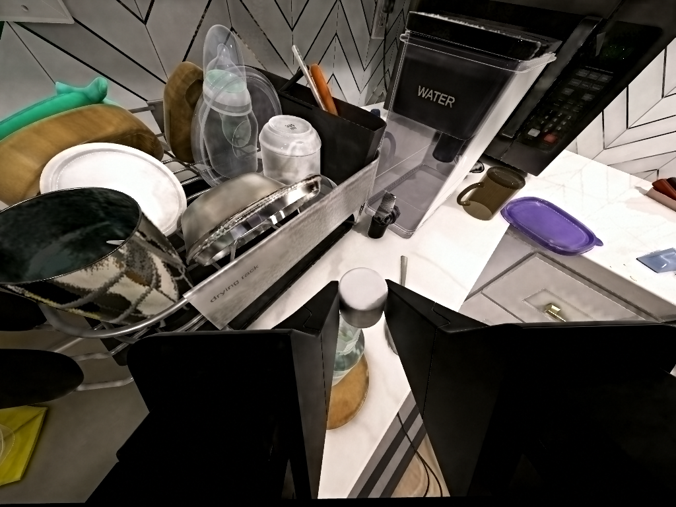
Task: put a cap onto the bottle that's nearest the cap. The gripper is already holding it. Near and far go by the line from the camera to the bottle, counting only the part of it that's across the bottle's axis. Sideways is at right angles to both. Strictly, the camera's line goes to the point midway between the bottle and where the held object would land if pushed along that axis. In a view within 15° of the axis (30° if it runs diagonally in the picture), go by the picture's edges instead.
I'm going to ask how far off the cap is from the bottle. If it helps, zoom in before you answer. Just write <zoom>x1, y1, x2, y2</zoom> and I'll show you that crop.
<zoom>320, 270, 430, 380</zoom>
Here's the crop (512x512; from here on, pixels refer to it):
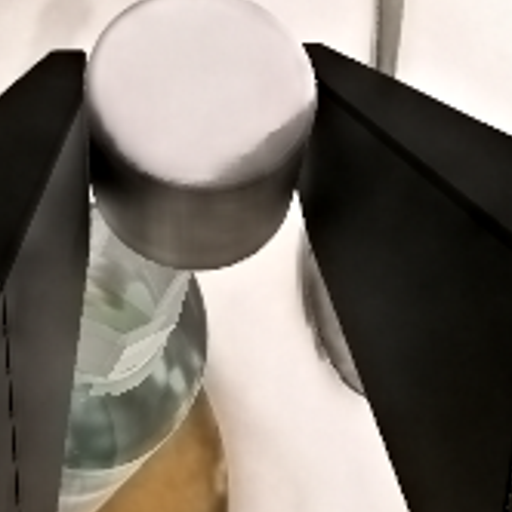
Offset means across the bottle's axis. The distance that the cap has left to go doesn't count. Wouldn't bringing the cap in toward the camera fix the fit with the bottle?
Yes
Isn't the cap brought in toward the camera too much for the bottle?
No
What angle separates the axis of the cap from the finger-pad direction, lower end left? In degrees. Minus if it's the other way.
-1
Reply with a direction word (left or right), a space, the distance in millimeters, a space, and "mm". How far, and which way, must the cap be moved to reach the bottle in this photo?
left 1.8 mm
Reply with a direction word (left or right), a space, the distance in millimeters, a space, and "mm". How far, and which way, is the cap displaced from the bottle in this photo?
right 1.8 mm
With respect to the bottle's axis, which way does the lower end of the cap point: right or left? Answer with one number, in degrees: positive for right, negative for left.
9
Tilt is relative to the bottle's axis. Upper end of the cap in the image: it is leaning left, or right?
left
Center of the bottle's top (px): (121, 270)
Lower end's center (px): (190, 171)
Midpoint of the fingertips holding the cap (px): (169, 92)
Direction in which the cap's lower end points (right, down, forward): [0.05, 0.63, 0.77]
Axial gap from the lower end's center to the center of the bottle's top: 18.9 mm
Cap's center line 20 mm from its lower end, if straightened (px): (234, 89)
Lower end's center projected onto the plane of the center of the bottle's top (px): (159, 229)
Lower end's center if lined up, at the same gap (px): (148, 216)
